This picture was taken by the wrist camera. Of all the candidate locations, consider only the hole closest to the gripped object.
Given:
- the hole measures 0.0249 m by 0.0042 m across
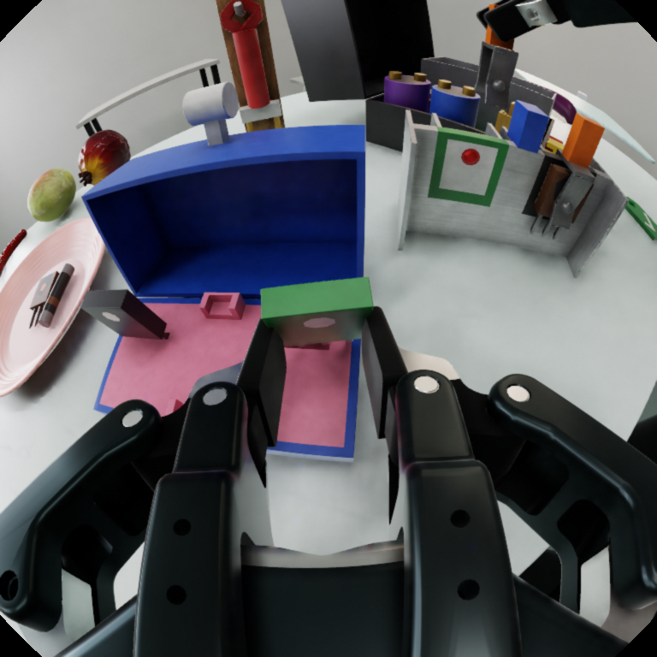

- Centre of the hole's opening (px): [302, 344]
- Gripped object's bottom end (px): [325, 343]
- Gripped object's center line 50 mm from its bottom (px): [316, 302]
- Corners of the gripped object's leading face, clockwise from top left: [301, 343], [350, 338], [350, 342], [301, 348]
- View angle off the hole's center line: 29°
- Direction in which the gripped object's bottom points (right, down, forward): [0.04, 0.28, 0.96]
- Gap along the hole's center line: 1.2 mm
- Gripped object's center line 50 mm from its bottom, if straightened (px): [312, 265]
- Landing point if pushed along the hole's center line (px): [326, 344]
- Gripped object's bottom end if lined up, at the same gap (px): [301, 343]
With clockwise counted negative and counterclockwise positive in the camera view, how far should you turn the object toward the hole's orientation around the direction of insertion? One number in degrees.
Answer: -10°
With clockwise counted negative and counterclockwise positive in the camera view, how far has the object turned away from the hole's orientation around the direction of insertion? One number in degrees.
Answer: +10°
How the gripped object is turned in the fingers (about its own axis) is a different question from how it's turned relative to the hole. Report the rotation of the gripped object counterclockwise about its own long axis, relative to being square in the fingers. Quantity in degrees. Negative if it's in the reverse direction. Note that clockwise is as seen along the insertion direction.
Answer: 2
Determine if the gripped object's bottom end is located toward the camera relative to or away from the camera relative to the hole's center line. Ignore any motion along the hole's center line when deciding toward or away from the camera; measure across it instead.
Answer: Toward
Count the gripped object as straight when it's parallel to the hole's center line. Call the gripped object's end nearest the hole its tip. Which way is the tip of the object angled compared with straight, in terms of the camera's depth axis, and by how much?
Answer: Away from the camera, 15°
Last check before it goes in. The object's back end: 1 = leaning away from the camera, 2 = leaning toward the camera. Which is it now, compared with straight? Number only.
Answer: 2
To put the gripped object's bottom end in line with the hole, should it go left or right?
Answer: Left
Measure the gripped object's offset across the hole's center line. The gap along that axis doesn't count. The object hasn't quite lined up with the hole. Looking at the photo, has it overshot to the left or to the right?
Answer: It has overshot to the right.
